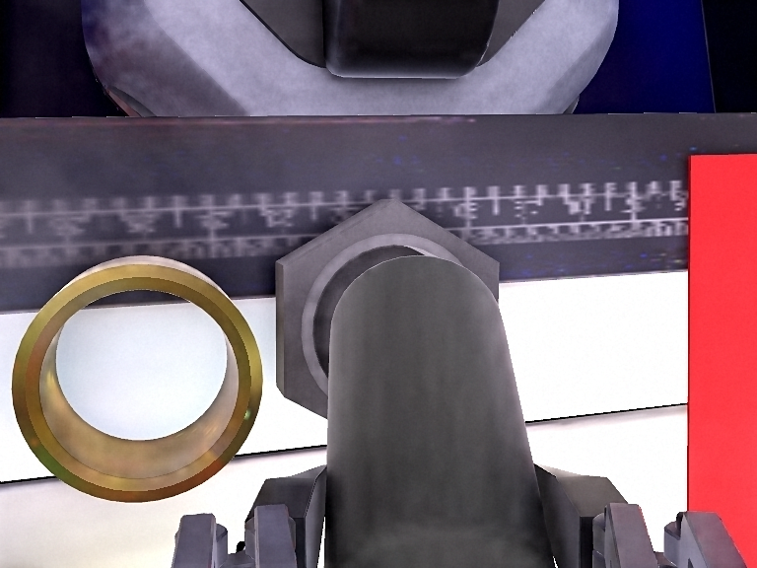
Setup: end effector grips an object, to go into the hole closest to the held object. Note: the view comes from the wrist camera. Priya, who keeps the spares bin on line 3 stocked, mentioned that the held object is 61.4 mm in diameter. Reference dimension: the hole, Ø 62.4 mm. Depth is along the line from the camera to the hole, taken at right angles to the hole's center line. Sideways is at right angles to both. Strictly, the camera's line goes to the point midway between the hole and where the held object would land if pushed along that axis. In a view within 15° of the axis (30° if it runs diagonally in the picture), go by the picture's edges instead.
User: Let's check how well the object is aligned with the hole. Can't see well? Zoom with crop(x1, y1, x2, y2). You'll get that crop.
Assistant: crop(297, 108, 757, 568)
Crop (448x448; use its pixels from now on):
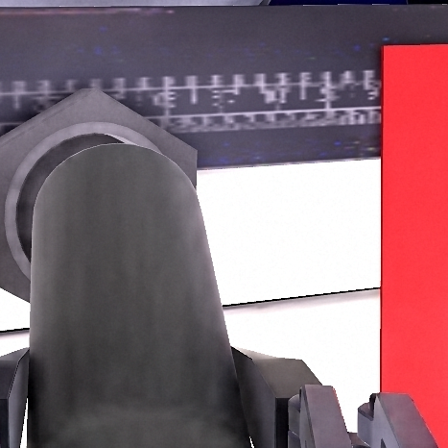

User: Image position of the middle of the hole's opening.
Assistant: (95, 214)

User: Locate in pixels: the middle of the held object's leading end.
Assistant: (116, 216)

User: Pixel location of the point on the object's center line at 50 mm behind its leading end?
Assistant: (123, 296)

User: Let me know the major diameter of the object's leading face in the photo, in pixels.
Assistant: 165 px

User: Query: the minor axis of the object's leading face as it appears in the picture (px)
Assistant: 143 px

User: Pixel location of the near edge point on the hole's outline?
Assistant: (24, 179)

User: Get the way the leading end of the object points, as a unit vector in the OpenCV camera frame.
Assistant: [-0.01, -0.45, 0.89]

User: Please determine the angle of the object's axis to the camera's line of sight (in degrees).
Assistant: 30.1 degrees

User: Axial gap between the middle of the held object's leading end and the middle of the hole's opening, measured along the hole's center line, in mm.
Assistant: 14 mm

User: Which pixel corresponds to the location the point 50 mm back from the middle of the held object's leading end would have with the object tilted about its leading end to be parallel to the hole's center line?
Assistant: (165, 240)

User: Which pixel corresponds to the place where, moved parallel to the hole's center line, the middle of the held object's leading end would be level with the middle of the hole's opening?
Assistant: (105, 211)

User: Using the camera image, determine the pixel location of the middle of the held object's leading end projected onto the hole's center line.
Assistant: (106, 219)

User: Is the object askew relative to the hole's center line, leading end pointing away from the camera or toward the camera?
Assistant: Away

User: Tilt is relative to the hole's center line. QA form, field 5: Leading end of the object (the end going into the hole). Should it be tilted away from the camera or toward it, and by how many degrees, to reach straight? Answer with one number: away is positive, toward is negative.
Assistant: -2.7°

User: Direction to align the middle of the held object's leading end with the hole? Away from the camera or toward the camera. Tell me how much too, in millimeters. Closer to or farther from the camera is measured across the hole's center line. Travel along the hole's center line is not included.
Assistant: Toward, 3 mm

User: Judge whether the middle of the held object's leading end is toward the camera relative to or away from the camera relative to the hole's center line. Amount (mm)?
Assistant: Away, 3 mm

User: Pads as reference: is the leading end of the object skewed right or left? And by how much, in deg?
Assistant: Left, 1.1 degrees

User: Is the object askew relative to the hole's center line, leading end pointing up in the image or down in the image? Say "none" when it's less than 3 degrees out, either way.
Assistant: Up
